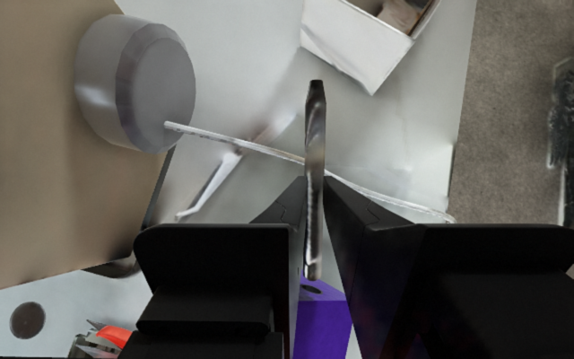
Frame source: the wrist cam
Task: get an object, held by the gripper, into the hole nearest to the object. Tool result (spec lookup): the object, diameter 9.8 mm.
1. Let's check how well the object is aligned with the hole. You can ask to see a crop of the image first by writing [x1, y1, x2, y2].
[250, 200, 350, 300]
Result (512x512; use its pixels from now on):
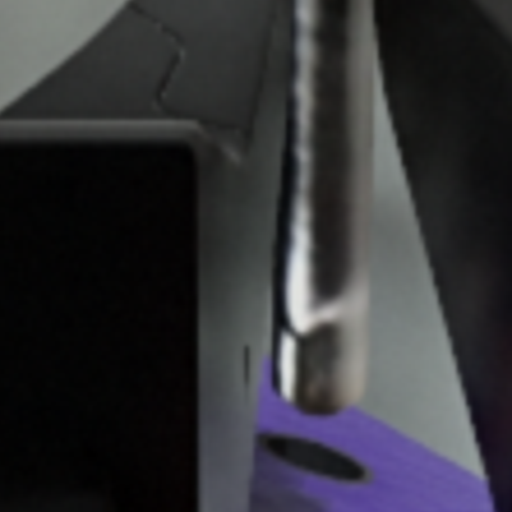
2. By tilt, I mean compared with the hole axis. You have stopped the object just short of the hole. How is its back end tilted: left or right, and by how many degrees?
Left, 11°
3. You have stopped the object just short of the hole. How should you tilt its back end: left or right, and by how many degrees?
Right, 11°
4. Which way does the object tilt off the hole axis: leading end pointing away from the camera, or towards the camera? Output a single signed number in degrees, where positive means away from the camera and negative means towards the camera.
21
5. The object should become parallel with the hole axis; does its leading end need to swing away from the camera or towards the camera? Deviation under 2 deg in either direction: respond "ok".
Towards
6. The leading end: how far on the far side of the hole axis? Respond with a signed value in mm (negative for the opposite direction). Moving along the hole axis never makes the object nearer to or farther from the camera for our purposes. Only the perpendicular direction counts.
-5
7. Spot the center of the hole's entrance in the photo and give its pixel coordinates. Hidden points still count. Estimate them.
[315, 457]
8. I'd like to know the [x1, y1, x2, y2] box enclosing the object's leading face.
[275, 375, 360, 425]
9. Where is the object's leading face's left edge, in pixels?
[276, 393]
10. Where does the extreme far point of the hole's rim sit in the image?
[318, 443]
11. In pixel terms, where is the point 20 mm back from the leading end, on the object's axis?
[321, 222]
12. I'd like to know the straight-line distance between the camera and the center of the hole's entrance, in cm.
13.8 cm
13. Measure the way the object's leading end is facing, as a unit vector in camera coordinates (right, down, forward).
[0.00, 0.99, 0.16]
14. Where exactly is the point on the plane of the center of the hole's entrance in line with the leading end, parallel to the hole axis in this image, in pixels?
[301, 466]
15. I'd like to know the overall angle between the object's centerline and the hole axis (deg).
24
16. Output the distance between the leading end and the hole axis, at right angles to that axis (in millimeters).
5
